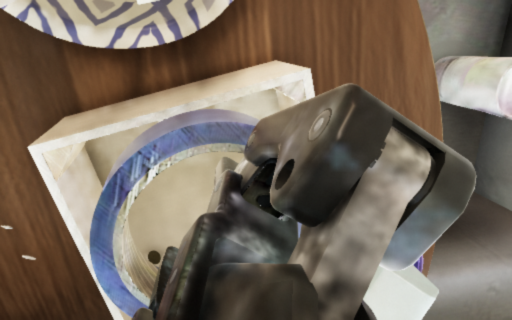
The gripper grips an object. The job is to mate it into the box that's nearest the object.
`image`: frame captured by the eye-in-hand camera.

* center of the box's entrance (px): [214, 225]
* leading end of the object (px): [212, 212]
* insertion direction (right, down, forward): [-0.22, -0.32, 0.92]
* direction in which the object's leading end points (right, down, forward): [-0.24, -0.32, 0.92]
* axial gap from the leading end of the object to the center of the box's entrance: 14 mm
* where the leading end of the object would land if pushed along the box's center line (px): [209, 199]
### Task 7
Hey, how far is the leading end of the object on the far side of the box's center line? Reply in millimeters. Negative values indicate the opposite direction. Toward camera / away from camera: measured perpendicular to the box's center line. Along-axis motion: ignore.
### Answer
-15
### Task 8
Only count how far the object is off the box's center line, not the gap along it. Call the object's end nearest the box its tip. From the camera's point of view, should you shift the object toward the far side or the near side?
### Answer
The far side
